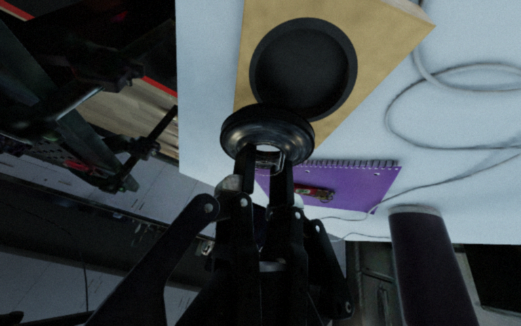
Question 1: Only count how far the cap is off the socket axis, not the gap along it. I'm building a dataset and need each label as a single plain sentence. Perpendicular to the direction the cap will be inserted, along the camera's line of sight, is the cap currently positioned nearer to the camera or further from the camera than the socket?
It is positioned further from the camera.

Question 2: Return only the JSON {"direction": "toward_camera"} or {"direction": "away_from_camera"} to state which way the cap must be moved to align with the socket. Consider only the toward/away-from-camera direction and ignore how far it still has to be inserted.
{"direction": "toward_camera"}

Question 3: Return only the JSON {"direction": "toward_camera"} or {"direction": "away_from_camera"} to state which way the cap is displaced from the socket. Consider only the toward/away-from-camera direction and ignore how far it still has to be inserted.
{"direction": "away_from_camera"}

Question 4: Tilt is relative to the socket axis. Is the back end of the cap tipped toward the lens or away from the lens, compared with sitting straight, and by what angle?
Away from the lens, 4°

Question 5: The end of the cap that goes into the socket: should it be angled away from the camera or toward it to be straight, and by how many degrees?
Away from the camera, 4°

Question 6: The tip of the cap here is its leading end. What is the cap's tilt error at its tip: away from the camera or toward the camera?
The tip is off by 4° toward the camera.

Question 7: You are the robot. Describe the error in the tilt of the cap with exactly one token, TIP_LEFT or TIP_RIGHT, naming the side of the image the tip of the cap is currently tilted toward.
TIP_LEFT

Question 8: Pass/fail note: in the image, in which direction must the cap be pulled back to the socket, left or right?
Right
